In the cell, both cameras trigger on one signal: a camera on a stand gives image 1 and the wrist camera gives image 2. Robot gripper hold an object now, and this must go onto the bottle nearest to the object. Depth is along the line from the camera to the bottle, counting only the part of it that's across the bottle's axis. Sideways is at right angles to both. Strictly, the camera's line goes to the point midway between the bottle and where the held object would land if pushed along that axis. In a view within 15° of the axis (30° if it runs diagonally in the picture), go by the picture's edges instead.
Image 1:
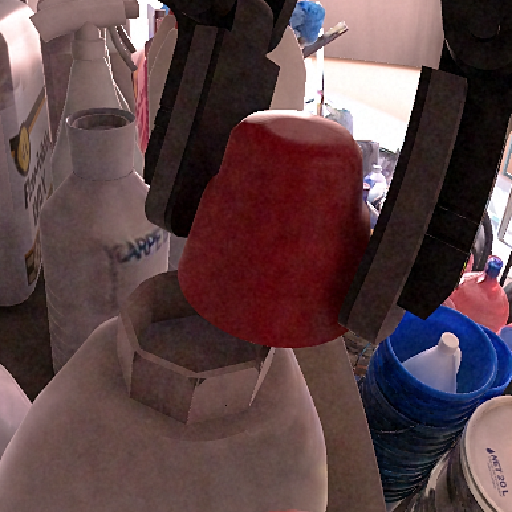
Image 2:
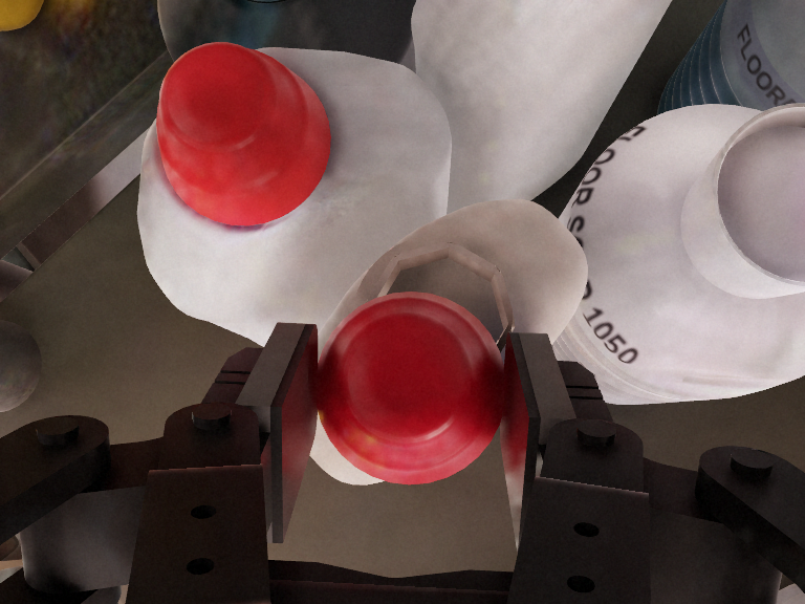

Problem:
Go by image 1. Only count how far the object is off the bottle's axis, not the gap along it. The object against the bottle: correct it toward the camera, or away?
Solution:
toward the camera
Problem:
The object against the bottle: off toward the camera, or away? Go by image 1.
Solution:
away
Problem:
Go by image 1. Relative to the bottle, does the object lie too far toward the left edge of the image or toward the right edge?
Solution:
It lies too far toward the right edge.
